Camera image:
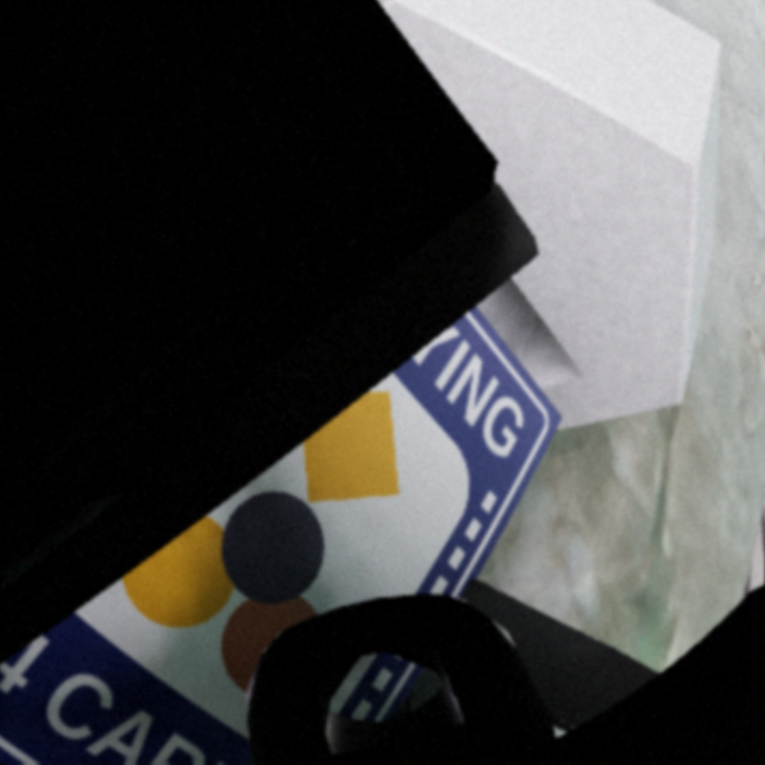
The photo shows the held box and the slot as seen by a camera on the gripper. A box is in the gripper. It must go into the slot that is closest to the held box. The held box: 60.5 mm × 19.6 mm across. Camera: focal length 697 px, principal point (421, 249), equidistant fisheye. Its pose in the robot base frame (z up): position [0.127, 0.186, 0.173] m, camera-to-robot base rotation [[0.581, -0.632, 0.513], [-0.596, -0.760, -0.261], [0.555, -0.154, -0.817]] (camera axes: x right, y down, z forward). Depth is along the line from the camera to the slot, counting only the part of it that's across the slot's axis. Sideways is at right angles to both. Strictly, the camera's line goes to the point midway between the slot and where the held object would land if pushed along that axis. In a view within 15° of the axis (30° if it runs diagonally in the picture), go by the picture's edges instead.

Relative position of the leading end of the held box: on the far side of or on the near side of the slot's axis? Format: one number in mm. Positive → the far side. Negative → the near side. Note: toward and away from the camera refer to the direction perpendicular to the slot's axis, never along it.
-3.8

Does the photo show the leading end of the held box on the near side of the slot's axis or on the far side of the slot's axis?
Near side

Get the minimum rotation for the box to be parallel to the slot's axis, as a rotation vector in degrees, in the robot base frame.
[0, 6, 0]

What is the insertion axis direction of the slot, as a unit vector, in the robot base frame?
[0.97, 0.00, -0.25]

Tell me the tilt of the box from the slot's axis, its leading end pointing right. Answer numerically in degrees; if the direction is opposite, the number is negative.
2.5

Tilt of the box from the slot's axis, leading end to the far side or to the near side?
Near side

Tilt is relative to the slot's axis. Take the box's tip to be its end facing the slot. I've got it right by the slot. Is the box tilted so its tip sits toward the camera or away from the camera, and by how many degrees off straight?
Tip toward the camera, 5.4°

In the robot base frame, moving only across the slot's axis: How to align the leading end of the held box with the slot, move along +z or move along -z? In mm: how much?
-z, 3.1 mm

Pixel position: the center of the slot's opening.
(447, 269)

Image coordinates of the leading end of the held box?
(423, 299)

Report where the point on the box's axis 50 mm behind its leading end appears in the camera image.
(235, 544)

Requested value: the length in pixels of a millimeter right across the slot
5.5

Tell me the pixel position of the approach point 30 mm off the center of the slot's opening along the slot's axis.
(369, 386)

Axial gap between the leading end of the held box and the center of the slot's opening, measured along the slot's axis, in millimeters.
12.4 mm

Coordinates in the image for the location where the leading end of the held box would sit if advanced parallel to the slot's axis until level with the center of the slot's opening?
(452, 255)
